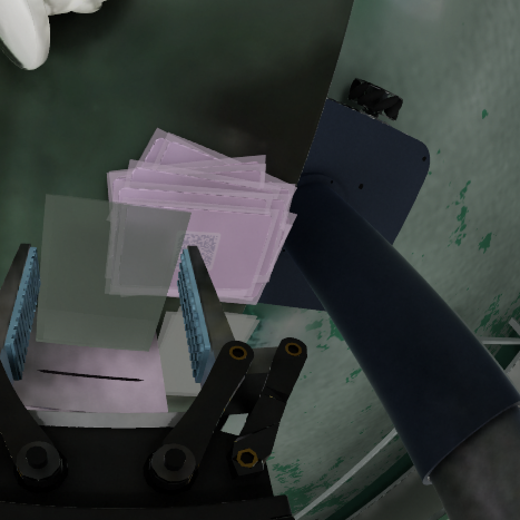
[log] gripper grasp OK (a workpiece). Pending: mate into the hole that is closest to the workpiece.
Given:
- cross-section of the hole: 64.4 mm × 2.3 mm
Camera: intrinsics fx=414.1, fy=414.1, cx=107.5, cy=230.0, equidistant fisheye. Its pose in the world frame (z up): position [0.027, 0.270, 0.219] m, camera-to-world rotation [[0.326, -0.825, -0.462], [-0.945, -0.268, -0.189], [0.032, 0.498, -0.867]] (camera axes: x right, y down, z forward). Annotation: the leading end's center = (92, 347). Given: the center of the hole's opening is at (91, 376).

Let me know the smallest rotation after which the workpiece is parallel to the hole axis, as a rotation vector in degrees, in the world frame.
[0, 2, -1]

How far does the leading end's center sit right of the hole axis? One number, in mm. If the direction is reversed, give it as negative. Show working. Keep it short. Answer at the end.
Leading end at (92, 347), hole at (91, 376)
Gap along the axis ≈ 25.0 mm
Pushed straight in, it lands at (87, 375)
Its miss has a component of 3.9 px left
Scale that way ≈ 1.68 px/mm
Offset = 3.9 / 1.68 = 2.3 mm
Answer: -2.3

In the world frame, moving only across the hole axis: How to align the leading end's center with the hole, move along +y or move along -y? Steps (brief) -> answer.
Move right ≈ 2.3 mm, along [0.17, -0.97, 0.15]
Move farther from the camera ≈ 0.0 mm, along [0.03, -0.15, -0.99]
y: 2.3 × -0.97 + 0.0 × -0.15 = -2.2 mm
Answer: -y

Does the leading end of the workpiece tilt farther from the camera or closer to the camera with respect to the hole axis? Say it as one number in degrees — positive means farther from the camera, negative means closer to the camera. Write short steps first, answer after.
Leading end at (92, 347)
50 mm back along its center line: (106, 278)
If it were straight, that would be at (107, 275)
The difference has a component of 2.6 px closer to the camera
At about 1.21 px/mm, that's 2.6 / 1.21 = 2.1 mm
Its back end leans asin(2.1 / 50) = 2° that way, so its leading end points farther from the camera
Answer: 2

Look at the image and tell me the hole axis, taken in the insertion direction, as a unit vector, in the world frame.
[-0.98, -0.17, 0.00]

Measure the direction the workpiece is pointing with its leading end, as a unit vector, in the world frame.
[-0.98, -0.18, -0.04]

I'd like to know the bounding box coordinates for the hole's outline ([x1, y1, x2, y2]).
[37, 369, 144, 381]

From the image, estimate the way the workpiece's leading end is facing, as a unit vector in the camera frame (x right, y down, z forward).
[-0.15, 0.84, 0.52]
